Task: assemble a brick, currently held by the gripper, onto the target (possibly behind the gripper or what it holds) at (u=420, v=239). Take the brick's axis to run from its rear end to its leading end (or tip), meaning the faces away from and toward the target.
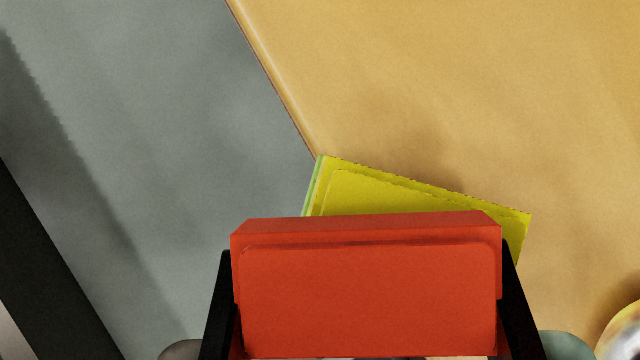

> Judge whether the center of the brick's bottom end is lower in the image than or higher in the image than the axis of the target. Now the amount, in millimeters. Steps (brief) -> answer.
Leading end at (364, 270), target at (420, 239)
Gap along the axis ≈ 5.7 mm
Pushed straight on, it lands at (361, 266)
Its miss has a component of 26.0 px down in the image
Scale that way ≈ 3.47 px/mm
Offset = 26.0 / 3.47 = 7.5 mm
So: Lower, 7.5 mm

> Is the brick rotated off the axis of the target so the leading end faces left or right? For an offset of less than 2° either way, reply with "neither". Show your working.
Leading end at (364, 270)
20 mm back along its center line: (365, 296)
If it were straight, that would be at (376, 290)
The difference has a component of 10.7 px left
At about 4.22 px/mm, that's 10.7 / 4.22 = 2.5 mm
Its rear end leans asin(2.5 / 20) = 7° that way, so its leading end points right
So: Right

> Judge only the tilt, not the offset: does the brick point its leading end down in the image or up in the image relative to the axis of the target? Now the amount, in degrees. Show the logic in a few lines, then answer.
Leading end at (364, 270)
20 mm back along its center line: (365, 296)
If it were straight, that would be at (376, 290)
The difference has a component of 6.3 px down in the image
At about 4.18 px/mm, that's 6.3 / 4.18 = 1.5 mm
Its rear end leans asin(1.5 / 20) = 4° that way, so its leading end points up in the image
So: Up, 4°

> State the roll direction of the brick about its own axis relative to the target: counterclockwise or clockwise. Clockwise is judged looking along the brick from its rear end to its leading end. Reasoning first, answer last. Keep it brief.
Across its leading end, its midline runs from (250, 274) to (483, 267)
Matched to the target, that would run from (253, 237) to (477, 305)
So it's rolled about 19° counterclockwise
So: Counterclockwise

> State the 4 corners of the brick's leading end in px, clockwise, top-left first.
(245, 218), (482, 209), (484, 323), (254, 328)

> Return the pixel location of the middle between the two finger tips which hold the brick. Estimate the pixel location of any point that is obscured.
(362, 243)
